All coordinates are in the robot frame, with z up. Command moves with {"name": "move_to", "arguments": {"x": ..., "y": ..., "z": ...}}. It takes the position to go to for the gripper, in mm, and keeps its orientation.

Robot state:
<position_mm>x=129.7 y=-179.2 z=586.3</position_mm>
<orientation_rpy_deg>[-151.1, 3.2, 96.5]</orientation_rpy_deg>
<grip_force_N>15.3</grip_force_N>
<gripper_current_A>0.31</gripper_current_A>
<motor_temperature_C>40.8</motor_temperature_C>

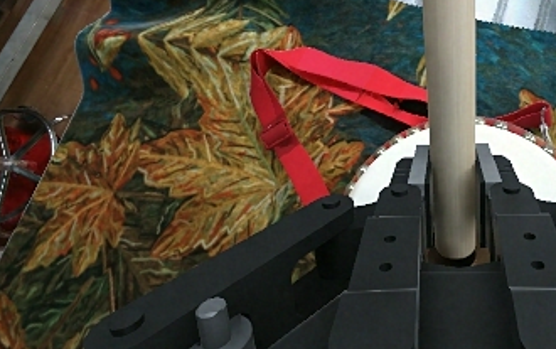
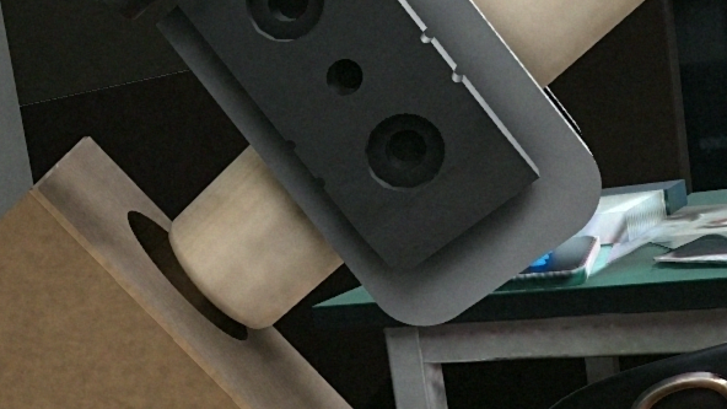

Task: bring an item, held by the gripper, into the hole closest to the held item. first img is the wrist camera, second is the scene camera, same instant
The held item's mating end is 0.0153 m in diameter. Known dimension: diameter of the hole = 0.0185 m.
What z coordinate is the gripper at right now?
586.3 mm
